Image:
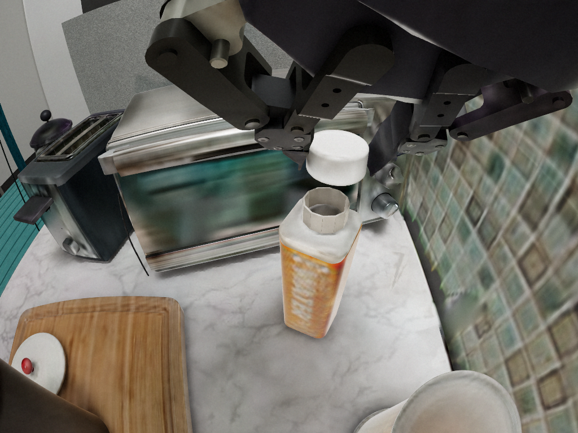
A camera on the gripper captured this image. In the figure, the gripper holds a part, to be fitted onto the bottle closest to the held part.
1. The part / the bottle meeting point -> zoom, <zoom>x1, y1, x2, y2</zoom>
<zoom>280, 80, 430, 230</zoom>
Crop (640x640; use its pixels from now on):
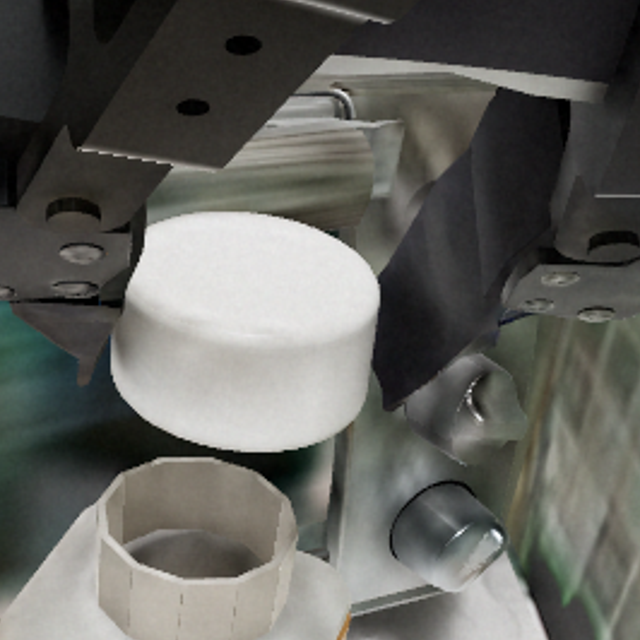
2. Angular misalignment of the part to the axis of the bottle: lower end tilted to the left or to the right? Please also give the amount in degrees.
Left, 1°
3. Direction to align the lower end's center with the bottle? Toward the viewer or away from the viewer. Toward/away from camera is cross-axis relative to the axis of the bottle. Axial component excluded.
Away
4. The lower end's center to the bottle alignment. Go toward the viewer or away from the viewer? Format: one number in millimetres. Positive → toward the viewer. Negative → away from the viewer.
-1.9
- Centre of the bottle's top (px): [197, 517]
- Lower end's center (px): [238, 378]
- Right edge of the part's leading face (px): [366, 394]
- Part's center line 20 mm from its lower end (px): [251, 271]
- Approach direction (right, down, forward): [0.00, 0.73, 0.68]
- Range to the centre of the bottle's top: 21.9 cm
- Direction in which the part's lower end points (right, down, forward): [0.00, 0.73, 0.69]
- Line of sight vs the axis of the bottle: 51°
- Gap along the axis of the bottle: 31.9 mm
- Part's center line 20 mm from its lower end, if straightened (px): [250, 270]
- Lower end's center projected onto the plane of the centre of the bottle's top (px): [221, 526]
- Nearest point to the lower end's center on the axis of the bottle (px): [212, 369]
